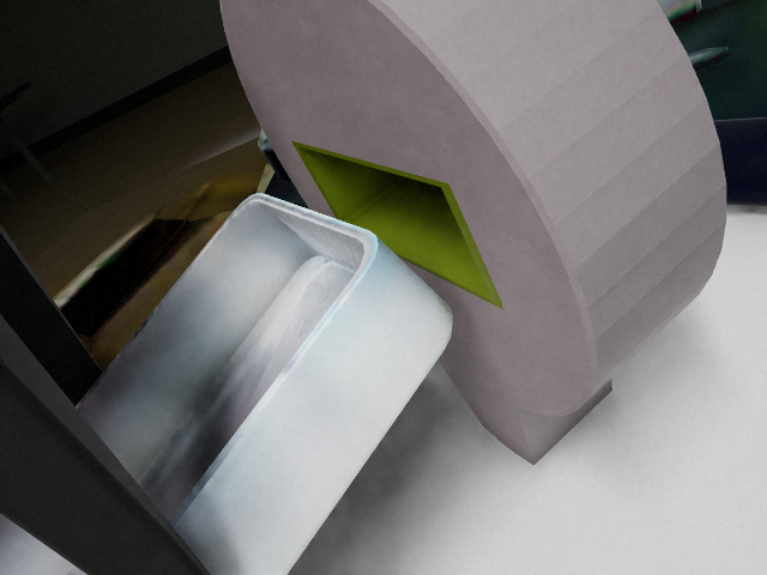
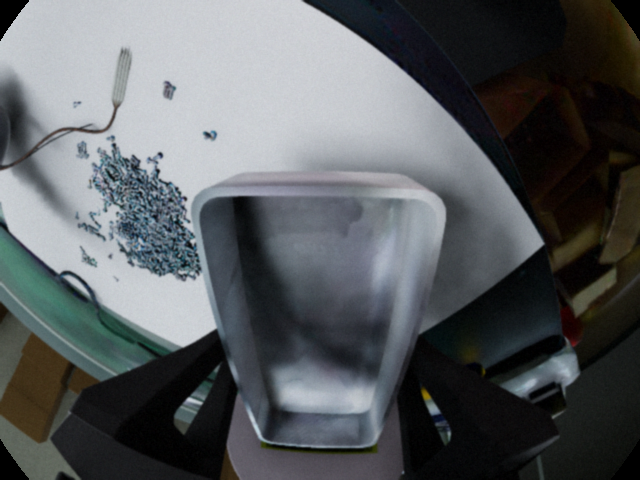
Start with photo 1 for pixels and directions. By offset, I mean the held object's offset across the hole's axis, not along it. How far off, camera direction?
1.8 mm too close to the camera.
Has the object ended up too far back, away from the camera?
No
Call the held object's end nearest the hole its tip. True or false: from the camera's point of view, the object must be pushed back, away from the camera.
True
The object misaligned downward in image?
Yes
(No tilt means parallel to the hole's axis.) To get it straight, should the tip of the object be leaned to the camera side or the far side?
Lean it 4° to the far side.
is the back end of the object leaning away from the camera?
yes
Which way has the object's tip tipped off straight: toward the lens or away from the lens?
Toward the lens, by 4°.
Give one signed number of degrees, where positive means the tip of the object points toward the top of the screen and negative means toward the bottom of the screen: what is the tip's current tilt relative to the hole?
16
